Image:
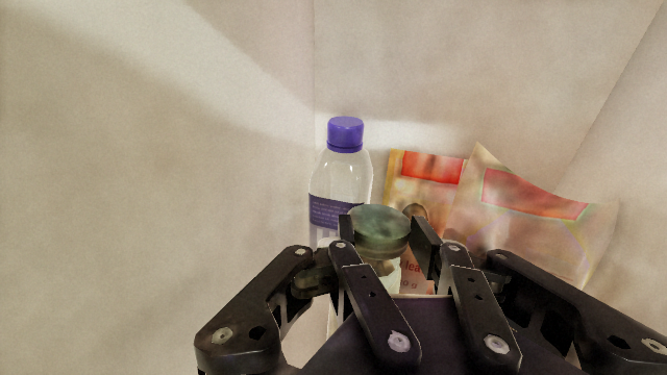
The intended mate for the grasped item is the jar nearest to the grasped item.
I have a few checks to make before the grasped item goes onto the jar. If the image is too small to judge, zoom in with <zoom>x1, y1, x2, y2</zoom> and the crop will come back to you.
<zoom>310, 200, 420, 310</zoom>
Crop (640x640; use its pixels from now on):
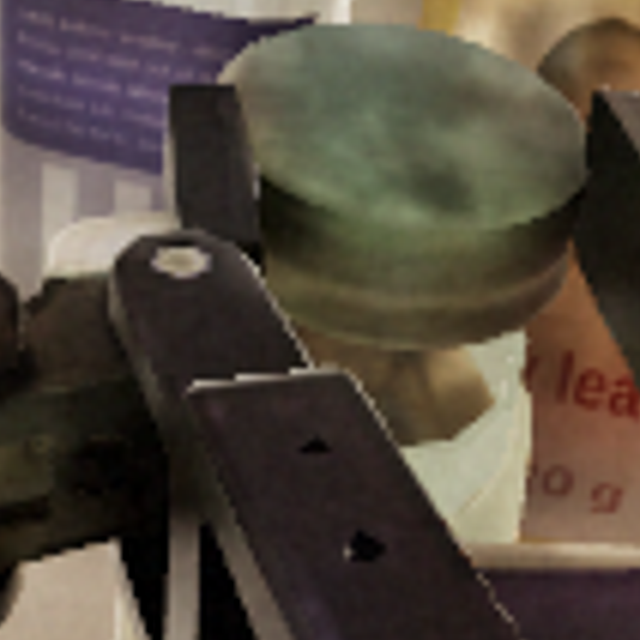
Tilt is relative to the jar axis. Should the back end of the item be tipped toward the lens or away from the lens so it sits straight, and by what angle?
Toward the lens, 8°
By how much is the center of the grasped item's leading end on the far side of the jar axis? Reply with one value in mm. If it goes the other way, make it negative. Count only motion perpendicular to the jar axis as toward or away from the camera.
+5.4
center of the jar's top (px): (362, 327)
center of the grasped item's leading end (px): (379, 224)
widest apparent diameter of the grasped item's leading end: 377 px
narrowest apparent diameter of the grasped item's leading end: 219 px
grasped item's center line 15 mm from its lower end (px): (397, 117)
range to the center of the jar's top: 19.0 cm
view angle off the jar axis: 44°
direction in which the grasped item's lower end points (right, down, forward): [-0.07, 0.90, 0.42]
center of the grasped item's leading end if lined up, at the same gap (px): (373, 255)
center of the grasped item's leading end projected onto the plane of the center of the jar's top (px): (368, 295)
